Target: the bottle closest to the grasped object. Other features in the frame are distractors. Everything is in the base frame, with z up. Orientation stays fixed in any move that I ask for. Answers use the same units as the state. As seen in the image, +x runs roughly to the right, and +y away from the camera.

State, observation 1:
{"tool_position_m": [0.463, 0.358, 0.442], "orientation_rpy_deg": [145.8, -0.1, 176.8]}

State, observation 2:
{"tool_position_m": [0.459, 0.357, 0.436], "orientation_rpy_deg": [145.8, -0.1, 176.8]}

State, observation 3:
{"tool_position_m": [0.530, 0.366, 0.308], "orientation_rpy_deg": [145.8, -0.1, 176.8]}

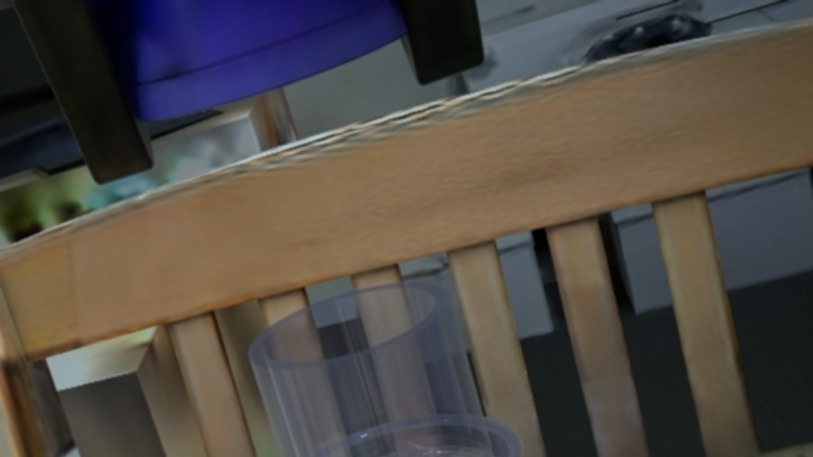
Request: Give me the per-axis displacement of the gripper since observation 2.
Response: [0.071, 0.009, -0.128]
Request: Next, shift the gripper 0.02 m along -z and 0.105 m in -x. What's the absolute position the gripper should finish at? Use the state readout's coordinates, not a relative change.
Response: [0.425, 0.366, 0.288]
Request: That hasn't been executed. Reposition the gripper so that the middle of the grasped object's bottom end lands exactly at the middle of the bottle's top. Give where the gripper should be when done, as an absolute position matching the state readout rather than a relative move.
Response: [0.530, 0.375, 0.275]
